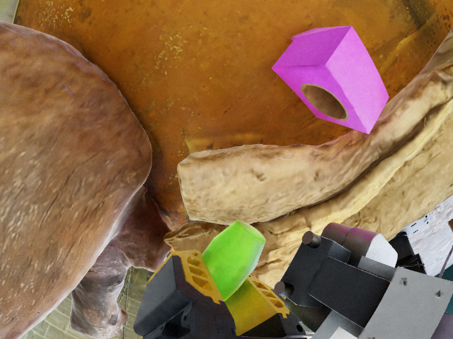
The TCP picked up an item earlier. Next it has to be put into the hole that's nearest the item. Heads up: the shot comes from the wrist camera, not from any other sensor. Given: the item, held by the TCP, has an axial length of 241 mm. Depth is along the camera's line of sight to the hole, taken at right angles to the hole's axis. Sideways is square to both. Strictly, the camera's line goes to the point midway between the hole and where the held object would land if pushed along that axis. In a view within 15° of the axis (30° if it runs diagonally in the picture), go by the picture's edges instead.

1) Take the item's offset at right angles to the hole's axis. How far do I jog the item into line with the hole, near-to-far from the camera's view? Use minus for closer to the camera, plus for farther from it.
+17.4 mm
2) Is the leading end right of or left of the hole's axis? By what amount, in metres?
0.0132 m right
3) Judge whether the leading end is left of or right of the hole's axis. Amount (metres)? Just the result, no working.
0.0132 m right
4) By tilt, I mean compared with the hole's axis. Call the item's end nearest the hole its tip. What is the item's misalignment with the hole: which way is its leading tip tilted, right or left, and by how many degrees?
Left, 5 degrees
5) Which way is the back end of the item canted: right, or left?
It's canted right.
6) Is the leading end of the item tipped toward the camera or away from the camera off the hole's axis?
Away
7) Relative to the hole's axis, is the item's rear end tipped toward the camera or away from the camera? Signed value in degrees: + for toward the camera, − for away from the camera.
6
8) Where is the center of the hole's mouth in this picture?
(324, 102)
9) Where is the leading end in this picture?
(252, 229)
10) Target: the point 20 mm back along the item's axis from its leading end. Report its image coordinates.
(235, 252)
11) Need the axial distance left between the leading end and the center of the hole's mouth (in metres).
0.1042
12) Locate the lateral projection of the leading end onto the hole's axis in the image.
(242, 212)
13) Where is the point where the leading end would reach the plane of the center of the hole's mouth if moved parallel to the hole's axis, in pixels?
(344, 105)
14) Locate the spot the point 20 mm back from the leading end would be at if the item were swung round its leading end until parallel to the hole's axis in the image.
(233, 249)
